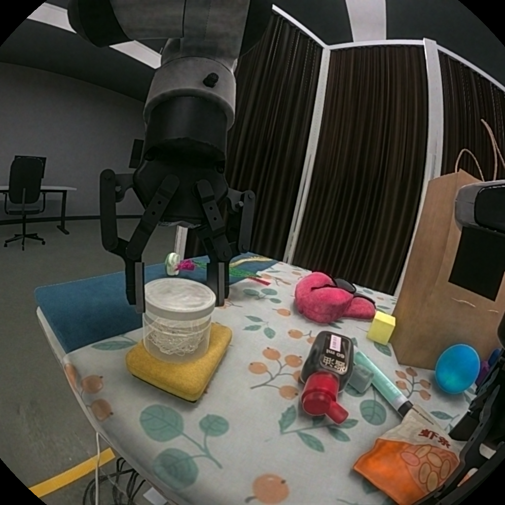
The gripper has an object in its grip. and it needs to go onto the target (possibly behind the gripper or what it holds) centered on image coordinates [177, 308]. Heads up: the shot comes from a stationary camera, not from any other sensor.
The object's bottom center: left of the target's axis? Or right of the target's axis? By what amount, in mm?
0.0 mm
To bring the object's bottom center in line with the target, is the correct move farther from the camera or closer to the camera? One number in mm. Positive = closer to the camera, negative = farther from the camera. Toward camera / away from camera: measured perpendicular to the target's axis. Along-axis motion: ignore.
0.2
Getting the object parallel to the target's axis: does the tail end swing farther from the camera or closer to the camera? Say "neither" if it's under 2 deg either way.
neither
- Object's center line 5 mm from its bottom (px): (178, 295)
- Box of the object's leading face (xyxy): [141, 285, 214, 321]
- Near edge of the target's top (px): (176, 327)
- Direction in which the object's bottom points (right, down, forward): [-0.19, 0.96, 0.22]
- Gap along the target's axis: 6.8 mm
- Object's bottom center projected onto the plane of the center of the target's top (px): (177, 308)
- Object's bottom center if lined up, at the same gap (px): (178, 301)
